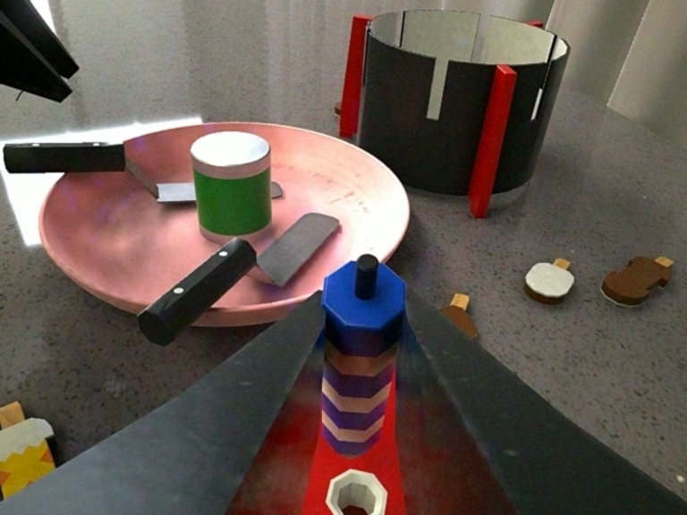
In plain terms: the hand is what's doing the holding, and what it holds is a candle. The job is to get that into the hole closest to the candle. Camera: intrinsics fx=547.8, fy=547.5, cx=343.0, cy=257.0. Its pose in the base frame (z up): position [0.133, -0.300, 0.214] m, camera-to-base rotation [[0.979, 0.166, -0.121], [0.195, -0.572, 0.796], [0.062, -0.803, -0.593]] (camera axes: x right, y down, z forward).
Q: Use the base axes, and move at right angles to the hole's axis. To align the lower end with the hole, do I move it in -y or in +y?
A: -y

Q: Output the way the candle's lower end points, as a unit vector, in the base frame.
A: [-0.02, 0.25, -0.97]

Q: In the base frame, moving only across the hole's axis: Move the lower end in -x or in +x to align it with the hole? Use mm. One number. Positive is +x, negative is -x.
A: 3.5

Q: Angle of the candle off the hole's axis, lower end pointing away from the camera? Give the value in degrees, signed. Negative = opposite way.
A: 15

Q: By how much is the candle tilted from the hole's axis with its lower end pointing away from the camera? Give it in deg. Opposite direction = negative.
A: 15

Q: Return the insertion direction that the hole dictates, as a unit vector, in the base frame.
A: [0.00, 0.00, -1.00]

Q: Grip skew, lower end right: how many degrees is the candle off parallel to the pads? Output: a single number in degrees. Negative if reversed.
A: 0

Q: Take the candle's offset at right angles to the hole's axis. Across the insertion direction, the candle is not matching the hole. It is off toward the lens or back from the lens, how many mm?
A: Back from the lens, 3.8 mm.

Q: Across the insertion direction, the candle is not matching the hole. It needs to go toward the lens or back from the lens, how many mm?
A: Toward the lens, 3.8 mm.

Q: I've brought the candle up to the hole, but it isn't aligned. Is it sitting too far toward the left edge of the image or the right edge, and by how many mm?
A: The left edge, 3.3 mm

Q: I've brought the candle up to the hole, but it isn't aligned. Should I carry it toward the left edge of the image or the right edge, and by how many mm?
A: The right edge, 3.3 mm
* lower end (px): [349, 446]
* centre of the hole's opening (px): [357, 497]

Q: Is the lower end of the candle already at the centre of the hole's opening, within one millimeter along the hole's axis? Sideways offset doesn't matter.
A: no
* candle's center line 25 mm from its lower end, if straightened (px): [358, 372]
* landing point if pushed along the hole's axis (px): [345, 480]
